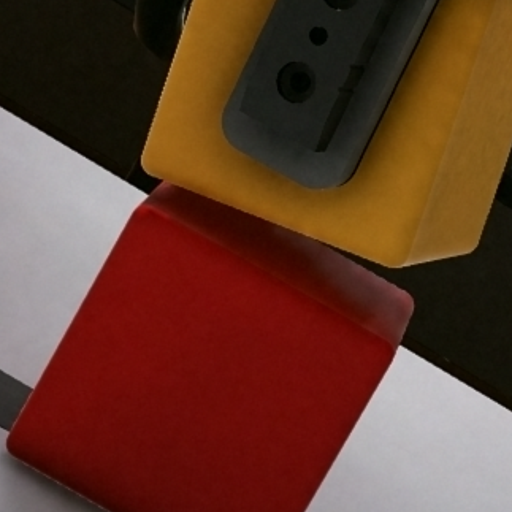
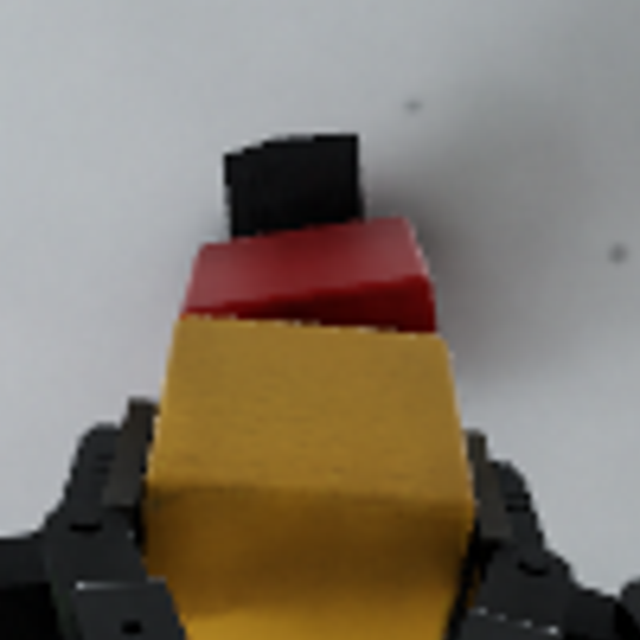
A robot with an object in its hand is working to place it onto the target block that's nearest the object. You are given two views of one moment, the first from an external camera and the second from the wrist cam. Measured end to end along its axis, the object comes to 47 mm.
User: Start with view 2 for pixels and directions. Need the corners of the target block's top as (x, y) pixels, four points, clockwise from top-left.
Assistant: (176, 316), (431, 279), (456, 510), (222, 540)
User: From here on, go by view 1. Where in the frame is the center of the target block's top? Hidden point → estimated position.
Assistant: (285, 251)
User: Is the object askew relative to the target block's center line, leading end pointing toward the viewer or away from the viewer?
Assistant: toward
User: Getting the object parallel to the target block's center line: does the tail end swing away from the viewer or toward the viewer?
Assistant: toward
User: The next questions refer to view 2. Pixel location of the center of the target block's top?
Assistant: (322, 416)
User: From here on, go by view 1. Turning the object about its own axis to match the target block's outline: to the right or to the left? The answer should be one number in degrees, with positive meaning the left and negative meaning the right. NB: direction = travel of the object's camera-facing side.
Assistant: -14
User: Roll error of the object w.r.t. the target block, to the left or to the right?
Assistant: left
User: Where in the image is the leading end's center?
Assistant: (309, 215)
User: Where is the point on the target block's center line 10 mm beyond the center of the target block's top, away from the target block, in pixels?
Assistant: (314, 199)
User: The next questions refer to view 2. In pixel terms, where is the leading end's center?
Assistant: (300, 431)
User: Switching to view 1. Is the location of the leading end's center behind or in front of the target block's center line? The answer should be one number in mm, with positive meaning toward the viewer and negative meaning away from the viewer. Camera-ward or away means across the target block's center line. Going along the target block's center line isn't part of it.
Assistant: -3.9
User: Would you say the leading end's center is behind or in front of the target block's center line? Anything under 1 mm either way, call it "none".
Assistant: behind
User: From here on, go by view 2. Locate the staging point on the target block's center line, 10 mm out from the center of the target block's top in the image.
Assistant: (323, 439)
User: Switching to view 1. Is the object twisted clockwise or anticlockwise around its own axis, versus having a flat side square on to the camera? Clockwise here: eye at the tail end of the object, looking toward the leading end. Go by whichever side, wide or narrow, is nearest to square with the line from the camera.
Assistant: clockwise
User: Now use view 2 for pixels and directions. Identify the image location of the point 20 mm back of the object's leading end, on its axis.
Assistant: (299, 501)
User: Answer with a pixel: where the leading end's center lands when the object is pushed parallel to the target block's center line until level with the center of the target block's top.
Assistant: (300, 416)
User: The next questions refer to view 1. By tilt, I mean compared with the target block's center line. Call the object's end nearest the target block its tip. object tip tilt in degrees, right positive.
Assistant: 11
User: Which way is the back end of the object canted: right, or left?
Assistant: It's canted left.
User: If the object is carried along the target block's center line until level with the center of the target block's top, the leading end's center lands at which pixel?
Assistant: (290, 248)
